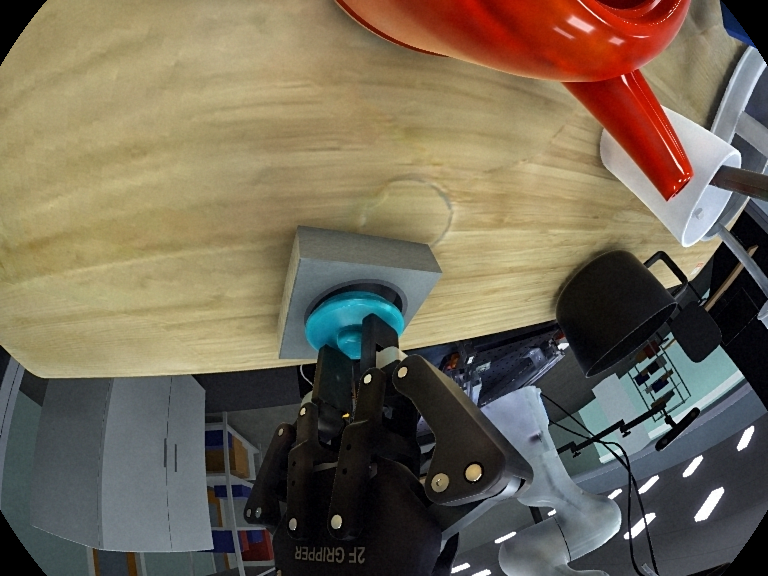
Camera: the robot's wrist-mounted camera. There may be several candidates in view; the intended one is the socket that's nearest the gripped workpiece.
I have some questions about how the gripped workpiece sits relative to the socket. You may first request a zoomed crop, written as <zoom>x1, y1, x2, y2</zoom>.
<zoom>260, 210, 440, 390</zoom>
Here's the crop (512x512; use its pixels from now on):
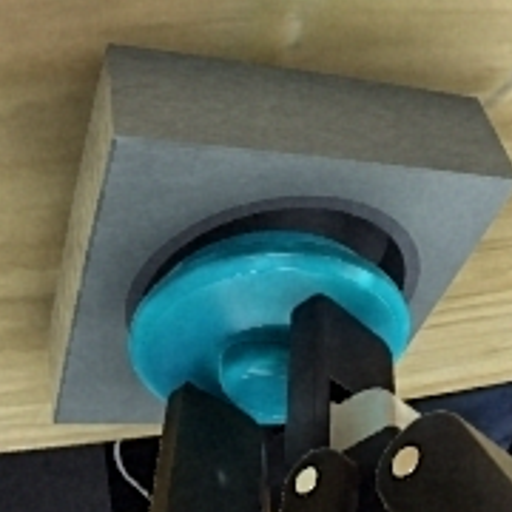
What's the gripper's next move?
Tilt the gripped workpiece's back end 5° right and 3° to the far side, pivoting on its leading end. Shift the gripped workpiece 2.2 mm right and 3.1 mm to the far side. Then slide it straight in.
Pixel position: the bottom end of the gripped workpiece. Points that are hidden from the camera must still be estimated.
[265, 309]
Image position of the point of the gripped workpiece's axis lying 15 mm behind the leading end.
[272, 368]
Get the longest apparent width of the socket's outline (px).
270
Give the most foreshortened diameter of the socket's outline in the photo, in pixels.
161
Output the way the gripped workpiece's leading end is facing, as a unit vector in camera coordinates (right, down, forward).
[-0.16, -0.71, 0.69]
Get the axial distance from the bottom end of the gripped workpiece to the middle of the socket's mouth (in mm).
3.3
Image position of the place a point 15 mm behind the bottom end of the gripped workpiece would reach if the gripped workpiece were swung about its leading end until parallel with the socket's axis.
[279, 369]
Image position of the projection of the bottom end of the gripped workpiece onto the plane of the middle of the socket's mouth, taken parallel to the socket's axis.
[262, 296]
